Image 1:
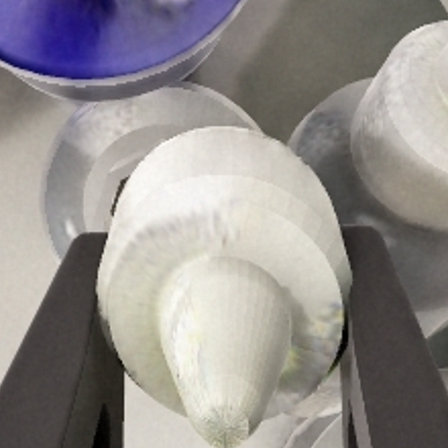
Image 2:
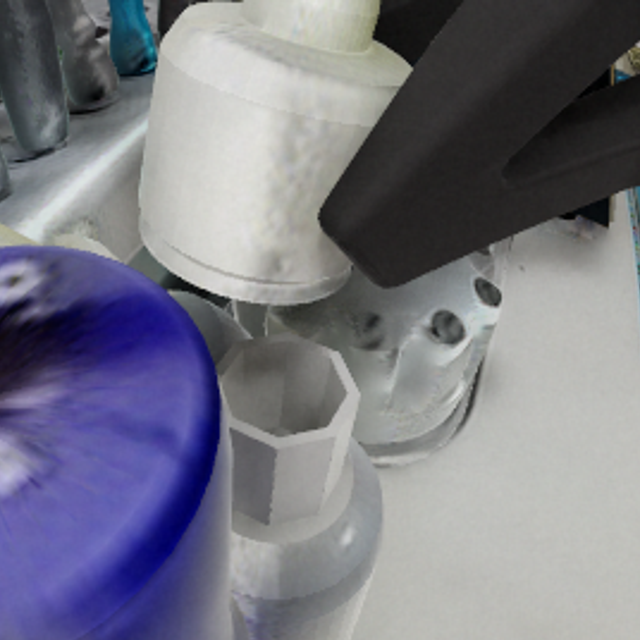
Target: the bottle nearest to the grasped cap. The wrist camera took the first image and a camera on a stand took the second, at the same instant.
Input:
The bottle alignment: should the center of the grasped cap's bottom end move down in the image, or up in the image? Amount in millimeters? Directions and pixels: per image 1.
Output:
1.4 mm down
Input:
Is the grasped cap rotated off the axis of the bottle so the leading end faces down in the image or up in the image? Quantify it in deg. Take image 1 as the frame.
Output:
12° up
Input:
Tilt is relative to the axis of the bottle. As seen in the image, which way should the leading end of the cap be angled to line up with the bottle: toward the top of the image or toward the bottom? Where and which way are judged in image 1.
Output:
bottom
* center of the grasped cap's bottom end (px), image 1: x=225, y=232
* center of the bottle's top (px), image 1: x=167, y=223
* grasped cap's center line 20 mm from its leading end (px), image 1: x=220, y=310
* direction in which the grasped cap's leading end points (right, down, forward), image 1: [0.00, -0.20, 0.98]
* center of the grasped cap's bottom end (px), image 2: x=249, y=233
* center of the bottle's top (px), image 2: x=284, y=386
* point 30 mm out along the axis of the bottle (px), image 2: x=304, y=167
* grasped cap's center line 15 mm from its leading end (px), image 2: x=287, y=102
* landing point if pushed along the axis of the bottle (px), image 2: x=246, y=359
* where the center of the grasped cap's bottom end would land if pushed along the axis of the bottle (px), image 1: x=217, y=211
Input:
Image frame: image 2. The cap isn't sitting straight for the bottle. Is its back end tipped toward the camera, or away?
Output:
Away
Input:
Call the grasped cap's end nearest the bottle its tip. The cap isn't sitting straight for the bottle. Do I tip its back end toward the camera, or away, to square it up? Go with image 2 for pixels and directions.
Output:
Toward
